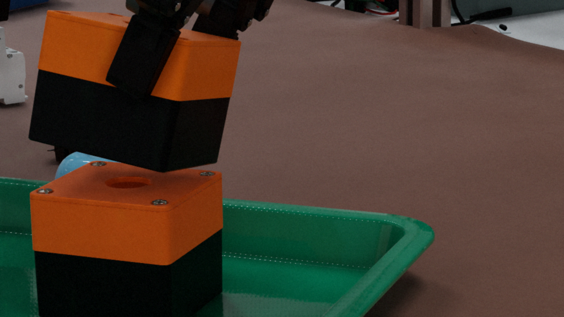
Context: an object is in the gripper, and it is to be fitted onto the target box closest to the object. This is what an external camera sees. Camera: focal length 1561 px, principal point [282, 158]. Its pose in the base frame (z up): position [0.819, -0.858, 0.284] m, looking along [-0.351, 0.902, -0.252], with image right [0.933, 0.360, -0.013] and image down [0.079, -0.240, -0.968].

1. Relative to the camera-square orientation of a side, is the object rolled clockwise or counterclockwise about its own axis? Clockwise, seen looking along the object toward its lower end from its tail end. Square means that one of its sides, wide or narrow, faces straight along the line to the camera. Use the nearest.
clockwise

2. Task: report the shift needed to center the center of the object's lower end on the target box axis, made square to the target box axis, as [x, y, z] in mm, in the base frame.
[-0.5, 3.1, 0.0]

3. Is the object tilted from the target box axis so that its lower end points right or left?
left

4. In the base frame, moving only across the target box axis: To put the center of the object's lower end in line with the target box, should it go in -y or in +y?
+y

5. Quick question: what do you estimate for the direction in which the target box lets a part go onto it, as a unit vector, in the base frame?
[0.00, 0.00, -1.00]

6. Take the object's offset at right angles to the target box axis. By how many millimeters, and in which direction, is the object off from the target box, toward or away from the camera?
3.0 mm toward the camera

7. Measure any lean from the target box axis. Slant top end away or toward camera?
toward

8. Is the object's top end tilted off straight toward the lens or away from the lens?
Away from the lens, 5 degrees.

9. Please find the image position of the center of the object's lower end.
[124, 151]

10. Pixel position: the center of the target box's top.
[127, 182]

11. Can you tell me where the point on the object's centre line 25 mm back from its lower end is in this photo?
[133, 103]

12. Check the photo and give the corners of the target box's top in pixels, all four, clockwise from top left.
[25, 193], [92, 159], [224, 171], [166, 207]

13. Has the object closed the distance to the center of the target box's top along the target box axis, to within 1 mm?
no

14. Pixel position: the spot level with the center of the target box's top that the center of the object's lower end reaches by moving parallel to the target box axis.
[125, 183]

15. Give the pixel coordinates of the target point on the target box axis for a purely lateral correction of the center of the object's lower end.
[126, 150]

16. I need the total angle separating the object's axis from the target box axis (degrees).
13°
